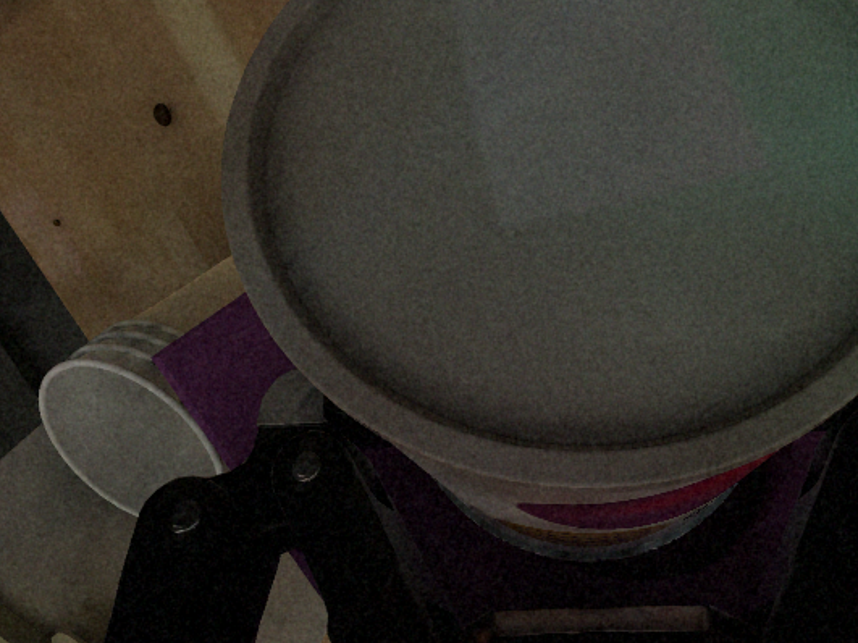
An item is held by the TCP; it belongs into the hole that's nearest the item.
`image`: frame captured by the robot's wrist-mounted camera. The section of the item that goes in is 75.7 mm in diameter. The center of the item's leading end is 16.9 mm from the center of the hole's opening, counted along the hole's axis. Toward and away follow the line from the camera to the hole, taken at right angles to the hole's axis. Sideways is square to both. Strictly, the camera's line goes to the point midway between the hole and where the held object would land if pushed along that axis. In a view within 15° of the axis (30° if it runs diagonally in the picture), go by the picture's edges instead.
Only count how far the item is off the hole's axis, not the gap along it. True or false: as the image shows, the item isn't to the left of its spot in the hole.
False
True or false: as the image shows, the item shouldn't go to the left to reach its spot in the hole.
True
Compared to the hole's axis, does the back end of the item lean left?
Yes
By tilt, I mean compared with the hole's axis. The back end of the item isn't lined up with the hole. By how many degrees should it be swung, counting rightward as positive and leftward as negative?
+4°
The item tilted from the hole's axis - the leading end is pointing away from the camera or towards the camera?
Away
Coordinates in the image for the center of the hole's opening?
(626, 393)
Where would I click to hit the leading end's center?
(582, 363)
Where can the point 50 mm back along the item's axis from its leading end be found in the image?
(581, 267)
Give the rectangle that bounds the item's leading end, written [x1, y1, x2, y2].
[405, 207, 765, 561]
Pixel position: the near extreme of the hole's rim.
(566, 562)
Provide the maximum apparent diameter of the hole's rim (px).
347 px
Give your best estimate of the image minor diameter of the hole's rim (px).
315 px
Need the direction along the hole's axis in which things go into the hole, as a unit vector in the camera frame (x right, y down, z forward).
[-0.05, 0.57, 0.82]
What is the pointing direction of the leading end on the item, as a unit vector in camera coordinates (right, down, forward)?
[0.06, 0.50, 0.86]
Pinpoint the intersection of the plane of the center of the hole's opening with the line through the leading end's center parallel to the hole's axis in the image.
(574, 390)
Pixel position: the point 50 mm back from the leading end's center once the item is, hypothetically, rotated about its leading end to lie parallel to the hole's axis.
(617, 244)
